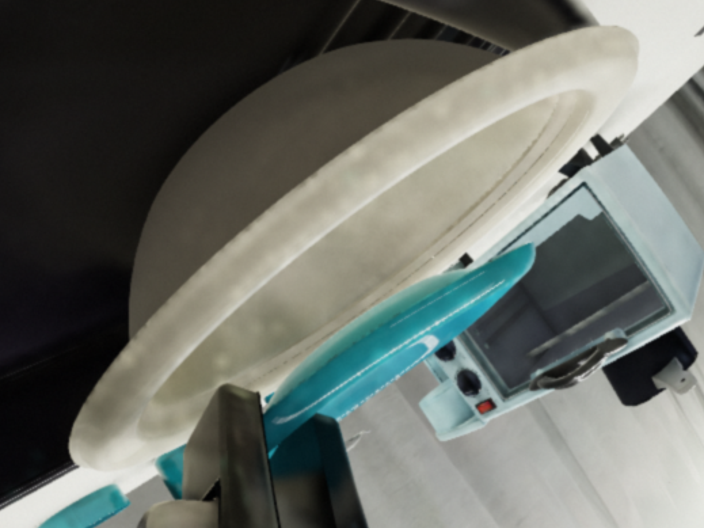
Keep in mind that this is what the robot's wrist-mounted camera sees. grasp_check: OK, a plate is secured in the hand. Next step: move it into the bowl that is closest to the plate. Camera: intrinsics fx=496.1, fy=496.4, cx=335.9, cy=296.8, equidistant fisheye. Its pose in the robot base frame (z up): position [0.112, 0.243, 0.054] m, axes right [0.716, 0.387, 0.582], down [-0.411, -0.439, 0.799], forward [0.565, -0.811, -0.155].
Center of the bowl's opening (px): (385, 287)
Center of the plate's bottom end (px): (359, 341)
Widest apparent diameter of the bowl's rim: 602 px
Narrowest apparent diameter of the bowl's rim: 95 px
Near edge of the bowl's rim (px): (369, 205)
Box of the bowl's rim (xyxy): [130, 79, 613, 452]
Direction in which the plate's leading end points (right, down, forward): [-0.57, -0.78, 0.26]
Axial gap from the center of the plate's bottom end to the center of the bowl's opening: 6.1 mm
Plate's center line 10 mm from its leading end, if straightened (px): (381, 371)
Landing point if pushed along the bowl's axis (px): (345, 322)
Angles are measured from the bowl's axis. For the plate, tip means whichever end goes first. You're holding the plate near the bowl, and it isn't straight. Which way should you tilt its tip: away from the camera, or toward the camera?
toward
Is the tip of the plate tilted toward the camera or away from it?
away
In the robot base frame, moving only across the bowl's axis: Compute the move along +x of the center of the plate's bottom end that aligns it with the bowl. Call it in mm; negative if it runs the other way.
3.9
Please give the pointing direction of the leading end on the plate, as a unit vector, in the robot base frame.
[0.06, -0.08, -0.99]
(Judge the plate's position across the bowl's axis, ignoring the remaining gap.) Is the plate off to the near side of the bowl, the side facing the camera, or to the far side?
far
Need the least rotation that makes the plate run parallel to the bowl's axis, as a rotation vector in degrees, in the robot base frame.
[5, 3, 0]
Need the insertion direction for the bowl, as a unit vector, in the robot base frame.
[0.00, 0.00, -1.00]
